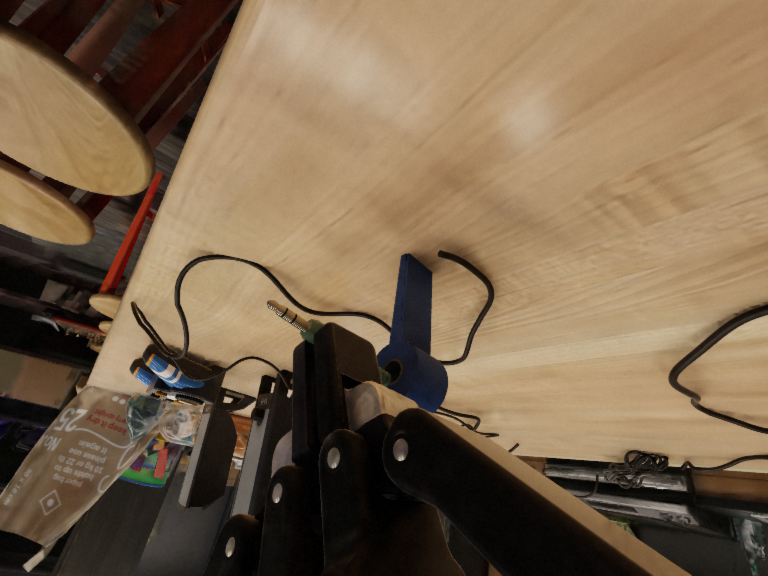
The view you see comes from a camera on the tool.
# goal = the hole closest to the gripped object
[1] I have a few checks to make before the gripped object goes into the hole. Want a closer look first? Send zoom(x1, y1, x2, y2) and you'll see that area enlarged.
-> zoom(330, 320, 430, 420)
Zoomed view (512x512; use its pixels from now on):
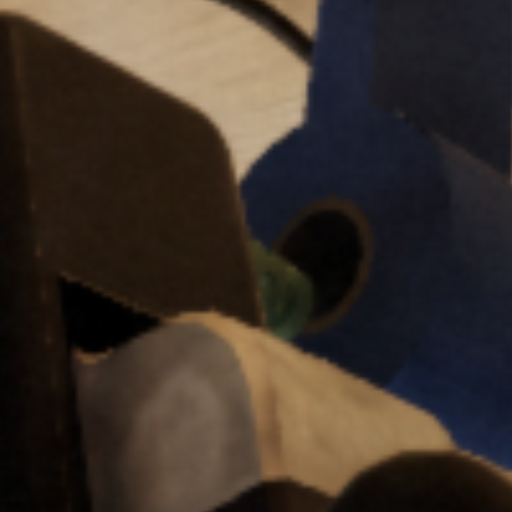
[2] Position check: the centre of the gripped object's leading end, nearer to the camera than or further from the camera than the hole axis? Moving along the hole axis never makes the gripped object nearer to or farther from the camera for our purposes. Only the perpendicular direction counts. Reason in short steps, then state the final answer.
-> Leading end at [285, 311], hole at [316, 265]
Gap along the axis ≈ 2.4 mm
Pushed straight in, it lands at [307, 322]
Its miss has a component of 16.3 px nearer to the camera
Scale that way ≈ 9.78 px/mm
Offset = 16.3 / 9.78 = 1.7 mm
Answer: nearer
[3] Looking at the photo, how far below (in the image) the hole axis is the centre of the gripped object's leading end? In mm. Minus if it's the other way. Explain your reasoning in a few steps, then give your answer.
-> Leading end at [285, 311], hole at [316, 265]
Gap along the axis ≈ 2.4 mm
Pushed straight in, it lands at [307, 322]
Its miss has a component of 55.6 px toward the bottom of the picture
Scale that way ≈ 14.35 px/mm
Offset = 55.6 / 14.35 = 3.9 mm
Answer: 3.9
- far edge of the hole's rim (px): [281, 247]
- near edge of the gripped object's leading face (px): [307, 322]
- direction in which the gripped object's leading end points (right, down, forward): [0.69, 0.57, 0.45]
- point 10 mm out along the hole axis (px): [222, 216]
